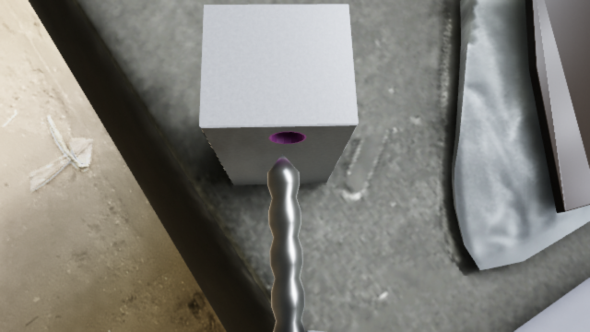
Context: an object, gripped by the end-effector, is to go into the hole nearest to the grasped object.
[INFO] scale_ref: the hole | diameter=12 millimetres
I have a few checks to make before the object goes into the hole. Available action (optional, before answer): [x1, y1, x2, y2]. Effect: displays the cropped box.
[160, 70, 350, 260]
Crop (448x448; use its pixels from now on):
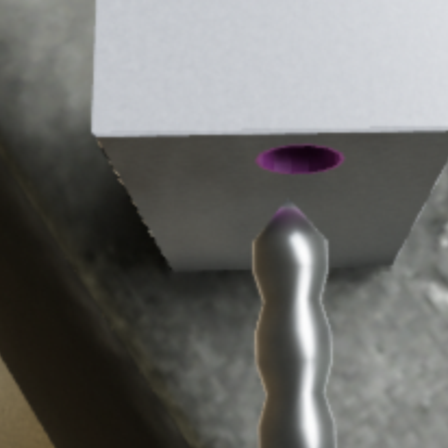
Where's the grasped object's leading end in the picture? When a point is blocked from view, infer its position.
[287, 197]
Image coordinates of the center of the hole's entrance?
[300, 160]
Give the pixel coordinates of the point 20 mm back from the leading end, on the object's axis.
[293, 347]
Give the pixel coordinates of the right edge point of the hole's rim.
[341, 159]
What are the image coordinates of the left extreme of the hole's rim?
[258, 161]
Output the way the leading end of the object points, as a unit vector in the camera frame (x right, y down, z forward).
[-0.04, -0.98, 0.18]
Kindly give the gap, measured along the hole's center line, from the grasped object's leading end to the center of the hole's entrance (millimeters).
8
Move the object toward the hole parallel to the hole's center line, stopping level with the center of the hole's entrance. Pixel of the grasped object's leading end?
[286, 142]
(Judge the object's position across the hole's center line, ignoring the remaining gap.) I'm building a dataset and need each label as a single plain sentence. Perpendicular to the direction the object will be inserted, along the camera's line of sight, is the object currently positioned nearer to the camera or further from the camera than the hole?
It is positioned nearer to the camera.
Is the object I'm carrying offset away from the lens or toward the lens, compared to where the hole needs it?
It's offset toward the lens.
